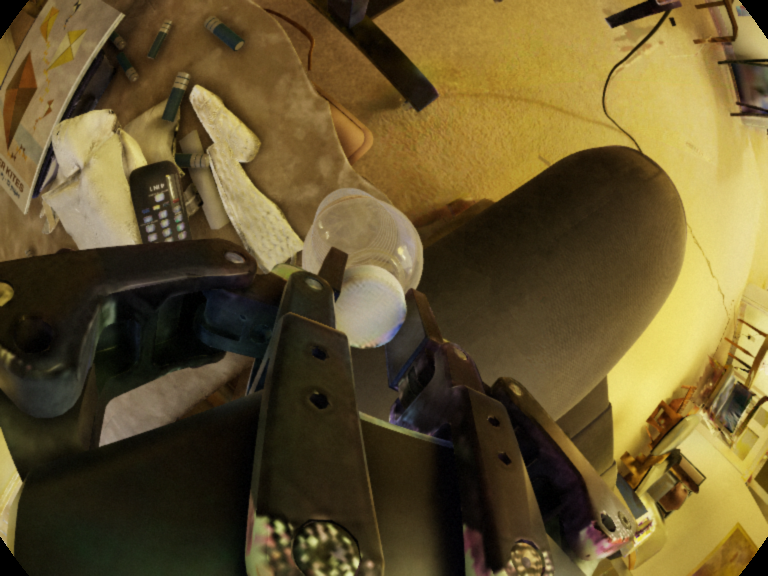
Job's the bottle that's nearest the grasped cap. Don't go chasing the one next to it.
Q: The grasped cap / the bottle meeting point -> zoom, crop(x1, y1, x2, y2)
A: crop(290, 210, 430, 350)
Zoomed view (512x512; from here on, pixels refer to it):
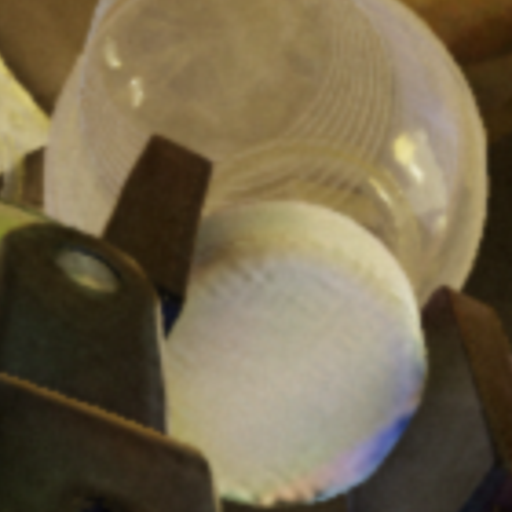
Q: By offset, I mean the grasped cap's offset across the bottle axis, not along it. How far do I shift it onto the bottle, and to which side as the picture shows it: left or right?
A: 5 mm to the right
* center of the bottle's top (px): [311, 300]
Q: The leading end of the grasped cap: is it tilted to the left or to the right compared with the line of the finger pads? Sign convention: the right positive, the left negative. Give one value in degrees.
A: 0
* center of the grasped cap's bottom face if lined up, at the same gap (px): [325, 336]
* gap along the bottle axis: 10 mm
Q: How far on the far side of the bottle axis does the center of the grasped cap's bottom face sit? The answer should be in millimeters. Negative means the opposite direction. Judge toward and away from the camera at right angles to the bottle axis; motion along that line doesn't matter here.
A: -2
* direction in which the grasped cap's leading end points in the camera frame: [-0.05, -0.38, 0.92]
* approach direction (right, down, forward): [-0.17, -0.36, 0.92]
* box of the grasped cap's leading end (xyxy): [132, 199, 418, 459]
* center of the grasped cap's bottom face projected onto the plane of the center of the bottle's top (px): [264, 300]
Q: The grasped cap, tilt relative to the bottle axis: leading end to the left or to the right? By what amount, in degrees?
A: right, 6°
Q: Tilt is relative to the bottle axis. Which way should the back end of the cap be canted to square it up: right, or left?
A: It should be canted right.
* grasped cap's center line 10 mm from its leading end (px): [274, 381]
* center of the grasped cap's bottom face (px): [274, 336]
